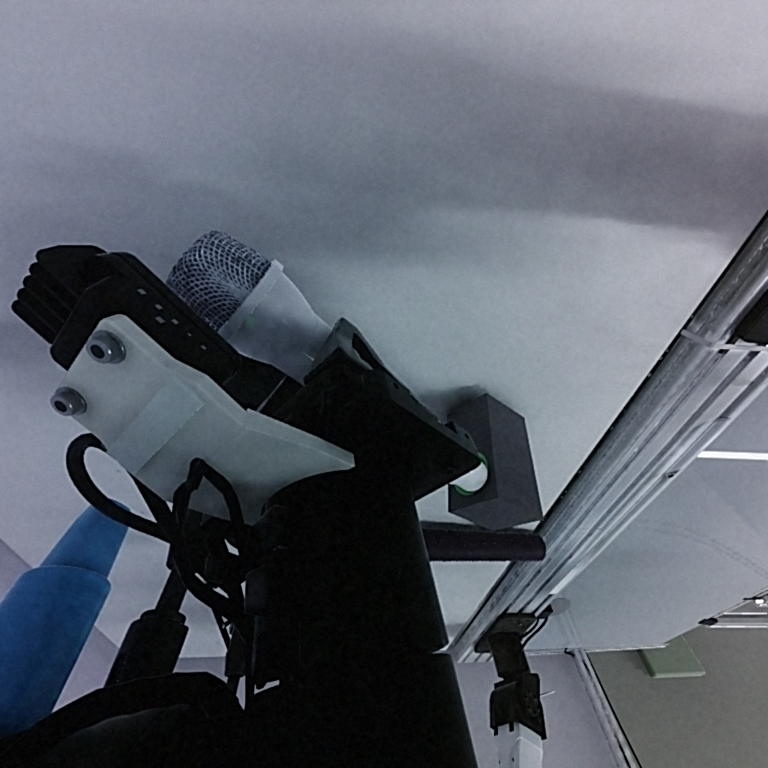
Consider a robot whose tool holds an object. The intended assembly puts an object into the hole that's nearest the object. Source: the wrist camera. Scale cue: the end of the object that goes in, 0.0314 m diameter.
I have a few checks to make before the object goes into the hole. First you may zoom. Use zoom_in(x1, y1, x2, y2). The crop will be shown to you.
zoom_in(430, 420, 530, 520)
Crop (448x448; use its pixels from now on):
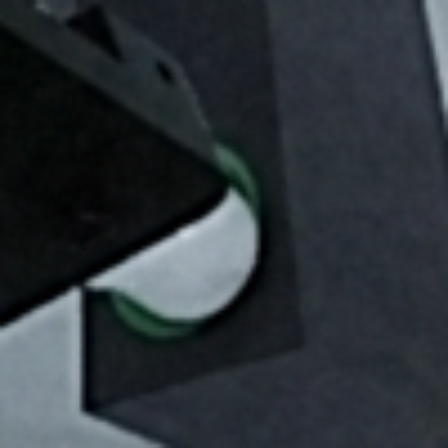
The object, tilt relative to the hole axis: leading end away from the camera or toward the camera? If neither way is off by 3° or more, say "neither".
away
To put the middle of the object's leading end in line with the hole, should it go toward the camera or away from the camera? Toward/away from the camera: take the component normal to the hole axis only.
away
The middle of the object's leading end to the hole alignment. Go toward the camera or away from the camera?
away
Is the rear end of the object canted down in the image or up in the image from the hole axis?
up
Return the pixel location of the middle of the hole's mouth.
(178, 236)
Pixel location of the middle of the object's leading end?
(195, 252)
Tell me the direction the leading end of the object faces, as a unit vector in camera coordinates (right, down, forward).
[0.68, 0.55, 0.48]
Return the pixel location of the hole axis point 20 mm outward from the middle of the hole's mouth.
(99, 197)
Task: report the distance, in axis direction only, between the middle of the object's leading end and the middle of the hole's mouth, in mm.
3.6
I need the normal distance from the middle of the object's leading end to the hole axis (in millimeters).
9.3
